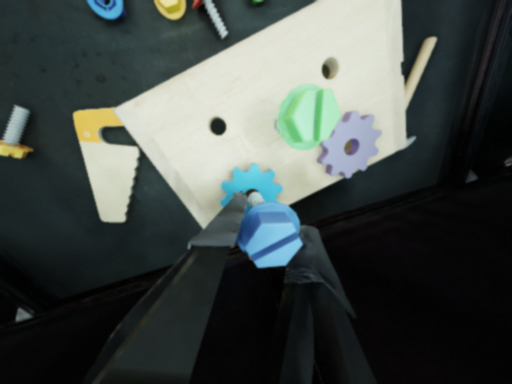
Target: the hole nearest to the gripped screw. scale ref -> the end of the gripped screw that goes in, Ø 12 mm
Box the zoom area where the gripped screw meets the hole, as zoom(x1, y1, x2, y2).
zoom(200, 150, 300, 250)
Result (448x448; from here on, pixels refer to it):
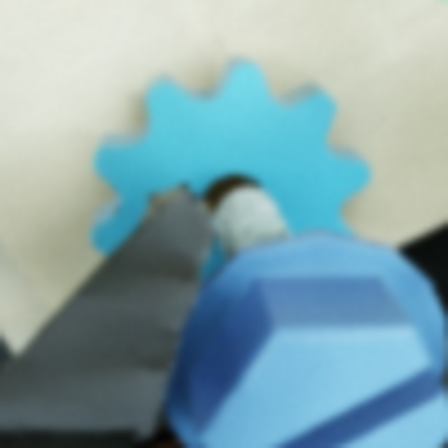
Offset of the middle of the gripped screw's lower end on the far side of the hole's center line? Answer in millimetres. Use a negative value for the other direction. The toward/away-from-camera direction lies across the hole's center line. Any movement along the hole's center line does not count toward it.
0
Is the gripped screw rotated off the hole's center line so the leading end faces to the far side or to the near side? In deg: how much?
1.1° to the far side
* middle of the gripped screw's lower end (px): [246, 214]
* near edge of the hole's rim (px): [223, 177]
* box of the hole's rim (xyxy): [199, 175, 269, 240]
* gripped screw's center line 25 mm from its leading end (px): [272, 277]
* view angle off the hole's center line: 24.1°
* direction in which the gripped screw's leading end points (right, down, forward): [-0.16, -0.34, 0.93]
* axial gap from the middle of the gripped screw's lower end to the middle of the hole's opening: 5 mm
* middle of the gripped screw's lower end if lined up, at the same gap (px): [237, 218]
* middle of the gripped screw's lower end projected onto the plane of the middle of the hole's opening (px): [242, 204]
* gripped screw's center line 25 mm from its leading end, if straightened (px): [271, 281]
